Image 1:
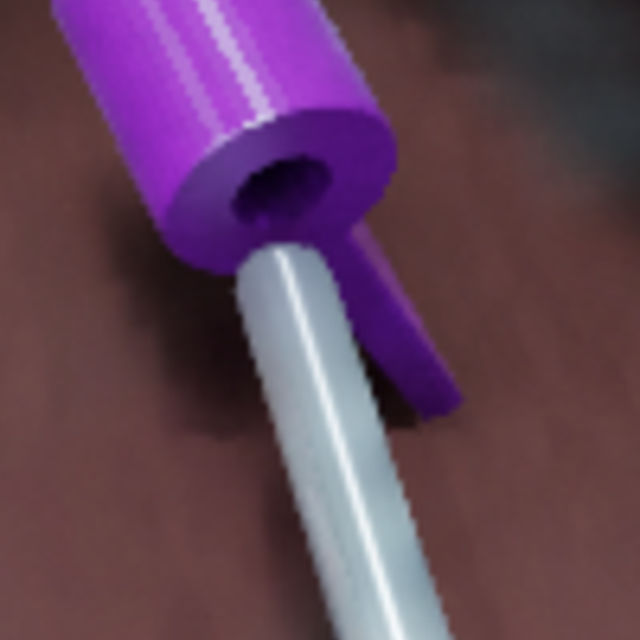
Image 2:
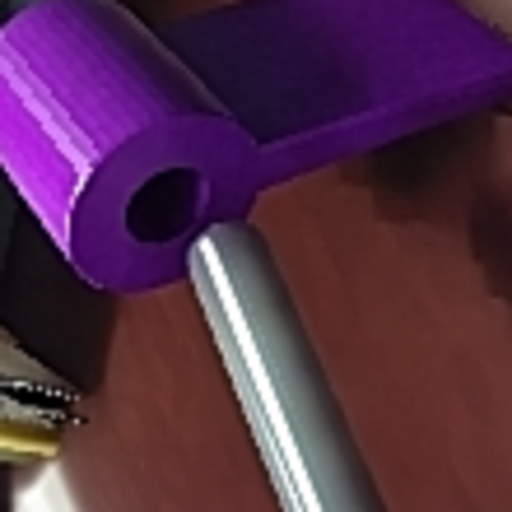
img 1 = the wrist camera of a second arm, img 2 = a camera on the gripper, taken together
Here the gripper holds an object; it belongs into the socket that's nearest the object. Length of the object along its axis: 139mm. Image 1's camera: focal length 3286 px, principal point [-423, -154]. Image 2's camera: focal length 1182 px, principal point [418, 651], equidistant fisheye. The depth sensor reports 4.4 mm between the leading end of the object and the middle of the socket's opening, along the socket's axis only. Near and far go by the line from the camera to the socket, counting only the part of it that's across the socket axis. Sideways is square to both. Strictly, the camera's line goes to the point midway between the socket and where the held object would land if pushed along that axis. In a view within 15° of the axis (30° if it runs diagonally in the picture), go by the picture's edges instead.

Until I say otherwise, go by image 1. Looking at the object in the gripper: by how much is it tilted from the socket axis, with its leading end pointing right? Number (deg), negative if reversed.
+7
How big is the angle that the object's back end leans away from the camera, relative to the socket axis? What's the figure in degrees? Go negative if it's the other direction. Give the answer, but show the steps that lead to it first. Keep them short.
Leading end at [277, 265]
30 mm back along its center line: [344, 481]
If it were straight, that would be at [398, 496]
The difference has a component of 29.1 px towards the camera
At about 5.17 px/mm, that's 29.1 / 5.17 = 5.6 mm
Its back end leans asin(5.6 / 30) = 11° that way, so its leading end points away from the camera
So: -11
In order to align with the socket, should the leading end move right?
Yes
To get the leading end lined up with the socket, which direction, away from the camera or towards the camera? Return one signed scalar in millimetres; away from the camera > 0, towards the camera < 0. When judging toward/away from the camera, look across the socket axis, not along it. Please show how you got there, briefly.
Image 1: leading end at [277, 265], socket at [281, 192]
Image 2: leading end at [221, 238], socket at [167, 206]
Let g be the gap along the axis, d the offset away from image 1's camera, and s the offset to the right in image 1
s ≈ -3.9 mm
In image 1 it looks 6.5 mm out along the axis: 0.83 g + 0.56 d = 6.5
In image 2 it looks 2.5 mm across the axis (right is positive): 0.86 d + 0.51 s = 2.5
Solving: g = 4.3 mm, d = 5.2 mm
So: -5.2
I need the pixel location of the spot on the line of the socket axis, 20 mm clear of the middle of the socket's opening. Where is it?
[360, 340]
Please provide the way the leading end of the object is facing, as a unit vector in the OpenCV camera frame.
[-0.05, -0.60, 0.80]
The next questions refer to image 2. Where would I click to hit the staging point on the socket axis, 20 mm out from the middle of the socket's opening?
[250, 305]
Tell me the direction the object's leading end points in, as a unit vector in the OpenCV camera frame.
[-0.38, -0.88, 0.30]
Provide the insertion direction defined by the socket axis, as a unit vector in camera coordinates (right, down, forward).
[-0.57, -0.75, 0.34]
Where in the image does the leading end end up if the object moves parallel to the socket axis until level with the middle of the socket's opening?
[205, 219]
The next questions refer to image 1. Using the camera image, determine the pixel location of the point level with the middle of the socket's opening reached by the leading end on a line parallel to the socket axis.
[261, 233]
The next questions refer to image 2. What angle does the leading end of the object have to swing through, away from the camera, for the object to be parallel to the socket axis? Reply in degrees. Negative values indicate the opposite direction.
+1
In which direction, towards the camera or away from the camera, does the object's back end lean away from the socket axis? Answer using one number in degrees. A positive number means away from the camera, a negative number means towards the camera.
+1
